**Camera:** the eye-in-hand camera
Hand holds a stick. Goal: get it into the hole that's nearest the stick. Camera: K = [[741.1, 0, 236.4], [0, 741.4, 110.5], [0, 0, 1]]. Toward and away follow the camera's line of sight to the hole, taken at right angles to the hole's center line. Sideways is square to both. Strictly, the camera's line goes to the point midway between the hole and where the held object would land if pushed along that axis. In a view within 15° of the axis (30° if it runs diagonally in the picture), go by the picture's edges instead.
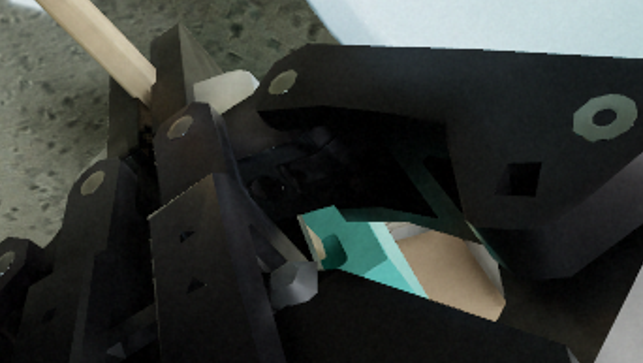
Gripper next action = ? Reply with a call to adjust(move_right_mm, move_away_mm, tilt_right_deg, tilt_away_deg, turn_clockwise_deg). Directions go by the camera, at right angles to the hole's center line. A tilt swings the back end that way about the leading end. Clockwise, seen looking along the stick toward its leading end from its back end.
adjust(1.4, -2.0, 3, 1, -6)

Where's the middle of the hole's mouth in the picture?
[323, 257]

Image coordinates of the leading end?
[313, 254]

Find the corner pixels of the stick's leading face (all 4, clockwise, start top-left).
[300, 251], [321, 238], [327, 258], [305, 270]

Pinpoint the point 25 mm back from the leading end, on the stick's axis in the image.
[255, 195]

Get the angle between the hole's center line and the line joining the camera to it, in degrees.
46.0

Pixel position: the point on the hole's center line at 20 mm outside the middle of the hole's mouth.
[280, 206]

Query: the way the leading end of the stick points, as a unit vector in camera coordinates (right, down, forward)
[0.57, 0.63, 0.53]

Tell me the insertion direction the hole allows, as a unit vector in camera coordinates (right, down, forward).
[0.54, 0.67, 0.52]

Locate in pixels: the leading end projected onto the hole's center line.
[321, 255]

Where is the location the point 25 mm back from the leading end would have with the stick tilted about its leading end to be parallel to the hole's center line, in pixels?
[259, 190]

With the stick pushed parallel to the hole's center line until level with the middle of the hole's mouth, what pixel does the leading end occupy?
[315, 256]
